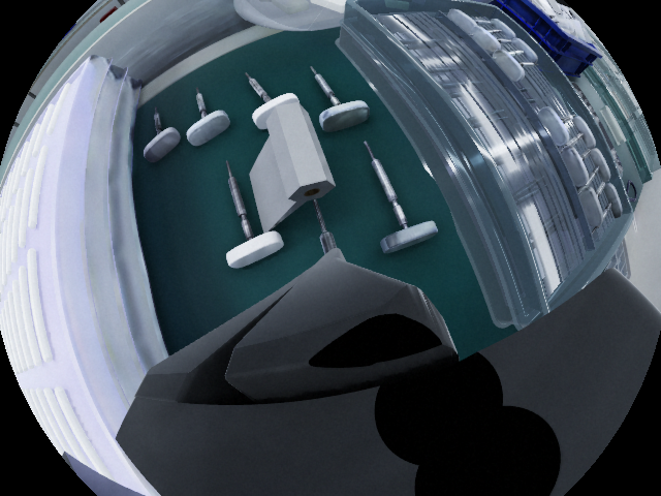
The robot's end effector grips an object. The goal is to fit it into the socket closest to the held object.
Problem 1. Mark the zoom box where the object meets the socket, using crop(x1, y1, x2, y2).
crop(270, 150, 380, 260)
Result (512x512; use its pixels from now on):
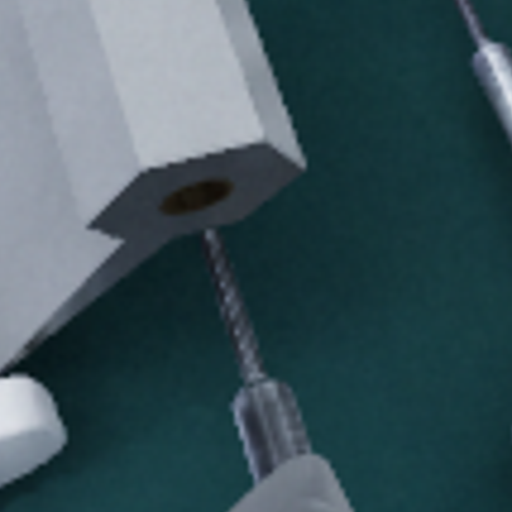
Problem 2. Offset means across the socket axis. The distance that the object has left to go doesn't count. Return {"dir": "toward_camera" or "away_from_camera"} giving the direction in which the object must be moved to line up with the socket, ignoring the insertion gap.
{"dir": "toward_camera"}
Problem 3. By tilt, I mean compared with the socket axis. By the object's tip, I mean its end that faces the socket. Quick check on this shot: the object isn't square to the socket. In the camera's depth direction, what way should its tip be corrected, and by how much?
Toward the camera, 12°
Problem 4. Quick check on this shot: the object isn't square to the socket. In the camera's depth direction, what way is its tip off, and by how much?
Away from the camera, 12°
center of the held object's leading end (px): (208, 232)
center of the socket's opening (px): (197, 197)
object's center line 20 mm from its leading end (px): (263, 404)
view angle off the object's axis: 59°
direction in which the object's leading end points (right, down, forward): [-0.29, -0.90, 0.31]
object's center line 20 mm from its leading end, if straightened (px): (268, 414)
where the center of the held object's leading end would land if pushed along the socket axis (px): (200, 208)
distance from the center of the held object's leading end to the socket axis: 3.5 mm
